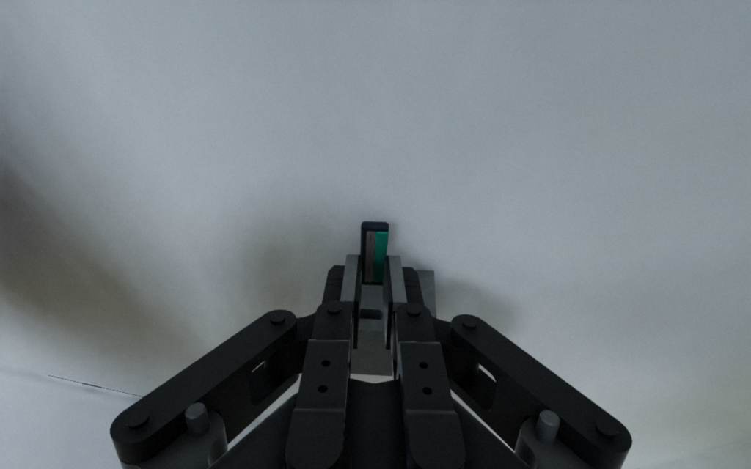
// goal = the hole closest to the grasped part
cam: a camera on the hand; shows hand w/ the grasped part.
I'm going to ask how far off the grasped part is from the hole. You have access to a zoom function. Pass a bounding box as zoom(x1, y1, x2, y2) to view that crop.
zoom(300, 210, 440, 350)
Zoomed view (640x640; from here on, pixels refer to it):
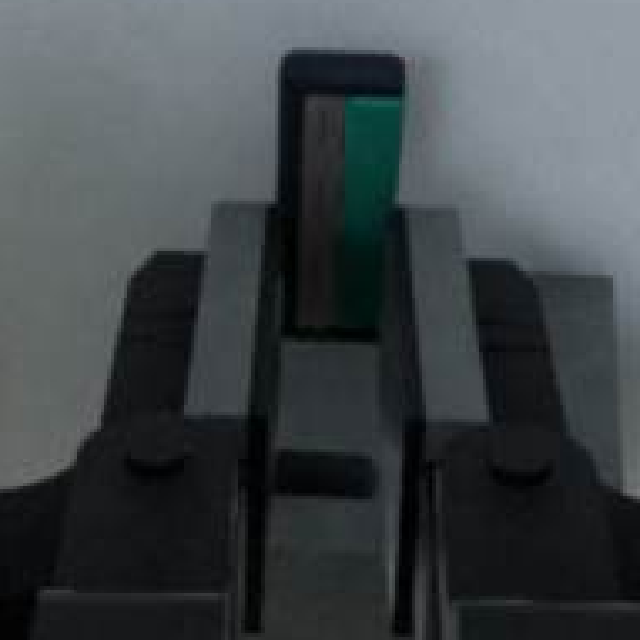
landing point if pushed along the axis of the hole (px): (325, 442)

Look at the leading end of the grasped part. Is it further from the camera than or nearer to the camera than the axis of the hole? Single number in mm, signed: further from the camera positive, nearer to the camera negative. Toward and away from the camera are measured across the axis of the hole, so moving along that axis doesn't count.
4.1

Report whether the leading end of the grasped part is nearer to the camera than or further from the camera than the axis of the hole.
further
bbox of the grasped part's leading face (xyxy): [273, 304, 384, 346]

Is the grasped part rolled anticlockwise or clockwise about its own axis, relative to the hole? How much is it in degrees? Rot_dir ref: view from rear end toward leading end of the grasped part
anticlockwise, 1.3°

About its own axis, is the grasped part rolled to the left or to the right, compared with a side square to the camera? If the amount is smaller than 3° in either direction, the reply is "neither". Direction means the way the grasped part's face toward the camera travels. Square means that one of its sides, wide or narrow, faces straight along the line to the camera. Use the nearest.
neither
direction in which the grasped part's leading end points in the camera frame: [-0.04, 0.67, 0.74]
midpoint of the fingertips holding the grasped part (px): (331, 327)

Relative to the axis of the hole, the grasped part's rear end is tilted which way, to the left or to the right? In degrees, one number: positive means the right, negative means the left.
1.0
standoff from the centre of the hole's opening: 21.4 mm
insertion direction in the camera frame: [-0.02, 0.68, 0.73]
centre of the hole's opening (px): (321, 474)
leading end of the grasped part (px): (328, 324)
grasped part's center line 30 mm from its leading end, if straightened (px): (334, 124)

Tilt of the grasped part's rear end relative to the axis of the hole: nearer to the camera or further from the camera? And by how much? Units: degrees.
nearer, 0.9°

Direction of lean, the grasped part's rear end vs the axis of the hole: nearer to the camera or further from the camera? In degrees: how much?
nearer, 0.9°
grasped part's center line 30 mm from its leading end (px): (339, 129)
